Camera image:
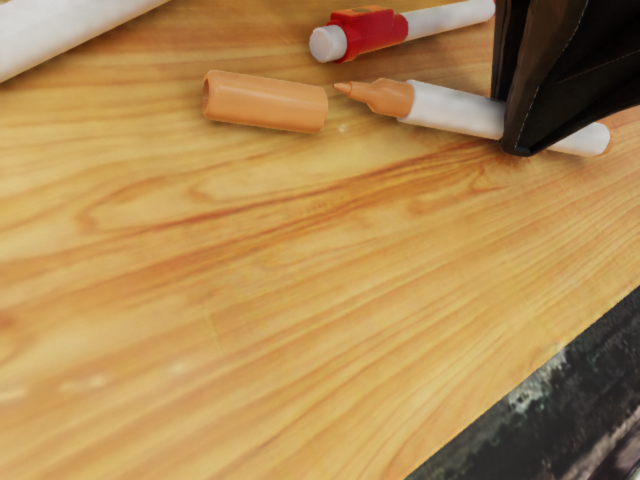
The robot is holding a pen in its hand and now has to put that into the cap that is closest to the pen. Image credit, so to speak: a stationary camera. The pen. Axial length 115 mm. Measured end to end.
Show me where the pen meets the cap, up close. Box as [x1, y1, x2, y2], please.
[270, 10, 430, 170]
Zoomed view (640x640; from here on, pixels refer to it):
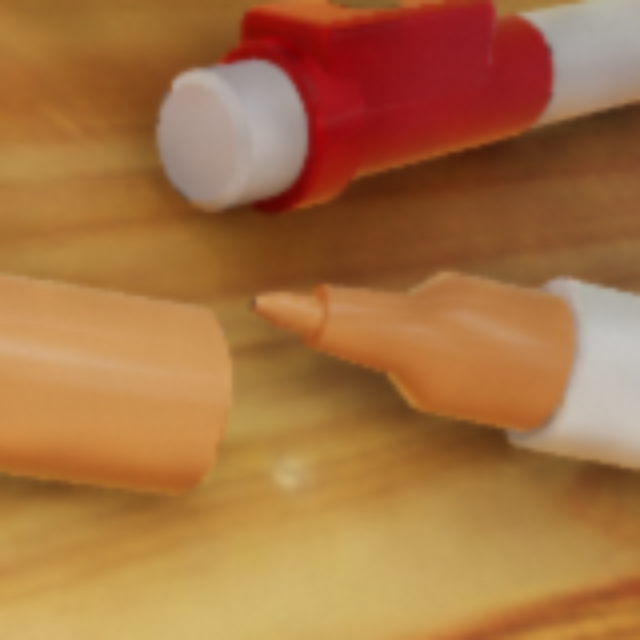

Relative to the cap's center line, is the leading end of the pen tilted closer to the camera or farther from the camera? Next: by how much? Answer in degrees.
3 degrees farther

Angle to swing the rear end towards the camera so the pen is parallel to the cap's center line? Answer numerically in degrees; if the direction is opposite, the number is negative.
-3

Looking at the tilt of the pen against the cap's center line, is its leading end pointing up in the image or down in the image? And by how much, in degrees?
2 degrees up

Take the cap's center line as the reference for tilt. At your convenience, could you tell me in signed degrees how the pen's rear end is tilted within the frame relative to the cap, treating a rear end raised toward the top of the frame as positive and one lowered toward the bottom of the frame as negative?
-2°

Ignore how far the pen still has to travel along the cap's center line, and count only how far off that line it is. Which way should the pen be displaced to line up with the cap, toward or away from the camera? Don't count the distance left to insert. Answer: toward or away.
toward

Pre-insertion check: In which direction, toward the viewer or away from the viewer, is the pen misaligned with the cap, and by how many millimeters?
Away from the viewer, 4.4 mm

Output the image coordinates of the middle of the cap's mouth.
(193, 403)

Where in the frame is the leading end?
(253, 303)

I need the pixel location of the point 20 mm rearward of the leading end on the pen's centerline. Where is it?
(491, 353)

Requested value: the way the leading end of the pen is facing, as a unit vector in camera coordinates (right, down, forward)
[-0.92, -0.06, -0.40]

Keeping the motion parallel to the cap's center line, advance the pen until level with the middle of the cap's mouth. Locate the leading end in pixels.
(184, 291)

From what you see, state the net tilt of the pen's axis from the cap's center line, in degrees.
4
